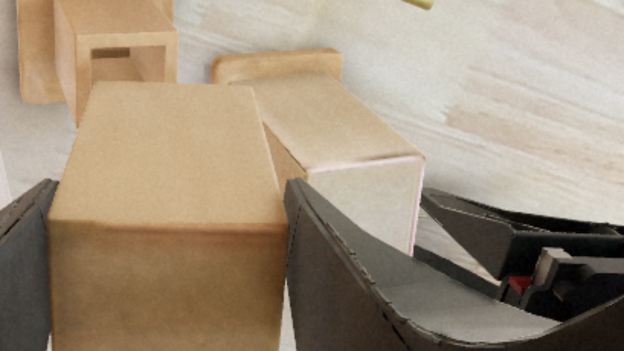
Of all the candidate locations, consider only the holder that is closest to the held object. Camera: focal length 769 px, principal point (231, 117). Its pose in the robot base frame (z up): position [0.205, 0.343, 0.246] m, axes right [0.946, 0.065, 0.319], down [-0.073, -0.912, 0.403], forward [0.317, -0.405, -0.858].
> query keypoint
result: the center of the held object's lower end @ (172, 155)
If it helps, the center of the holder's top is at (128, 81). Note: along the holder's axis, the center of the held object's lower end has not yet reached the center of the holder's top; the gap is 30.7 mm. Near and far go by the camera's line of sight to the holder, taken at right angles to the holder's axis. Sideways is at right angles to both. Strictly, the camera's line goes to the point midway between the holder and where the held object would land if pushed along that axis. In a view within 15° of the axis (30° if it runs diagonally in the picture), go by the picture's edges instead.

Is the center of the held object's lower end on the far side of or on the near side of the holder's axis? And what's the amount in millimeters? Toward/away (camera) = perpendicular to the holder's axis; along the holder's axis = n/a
12 mm to the far side
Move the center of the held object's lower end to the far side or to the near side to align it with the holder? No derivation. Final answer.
Near side
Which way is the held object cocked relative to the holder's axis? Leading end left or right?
Right
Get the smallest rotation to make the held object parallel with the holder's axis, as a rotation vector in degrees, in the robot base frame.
[4, 15, 0]
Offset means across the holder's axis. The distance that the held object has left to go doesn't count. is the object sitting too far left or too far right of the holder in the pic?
too far right
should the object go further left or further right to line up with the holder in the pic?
further left
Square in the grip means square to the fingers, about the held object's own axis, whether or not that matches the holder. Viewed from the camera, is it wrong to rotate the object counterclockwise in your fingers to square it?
No
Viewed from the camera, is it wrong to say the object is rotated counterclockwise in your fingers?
Yes
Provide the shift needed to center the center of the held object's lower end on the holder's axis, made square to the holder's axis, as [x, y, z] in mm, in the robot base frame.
[-6.2, 10.4, 0.0]
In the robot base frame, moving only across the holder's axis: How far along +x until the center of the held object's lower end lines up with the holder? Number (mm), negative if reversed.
-6
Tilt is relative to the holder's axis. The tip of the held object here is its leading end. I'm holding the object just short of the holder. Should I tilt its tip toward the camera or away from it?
Toward the camera.
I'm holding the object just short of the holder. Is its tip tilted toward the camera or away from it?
Away from the camera.
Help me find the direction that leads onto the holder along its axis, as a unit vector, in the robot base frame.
[0.00, 0.00, -1.00]
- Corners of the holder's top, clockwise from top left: (74, 34), (180, 30), (177, 124), (76, 132)
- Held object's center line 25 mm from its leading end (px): (171, 195)
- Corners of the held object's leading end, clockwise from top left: (94, 79), (253, 84), (244, 225), (95, 222)
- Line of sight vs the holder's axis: 24.4 deg
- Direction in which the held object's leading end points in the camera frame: [-0.06, -0.35, 0.93]
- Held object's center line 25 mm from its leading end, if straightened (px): (198, 200)
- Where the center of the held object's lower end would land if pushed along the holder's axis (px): (147, 111)
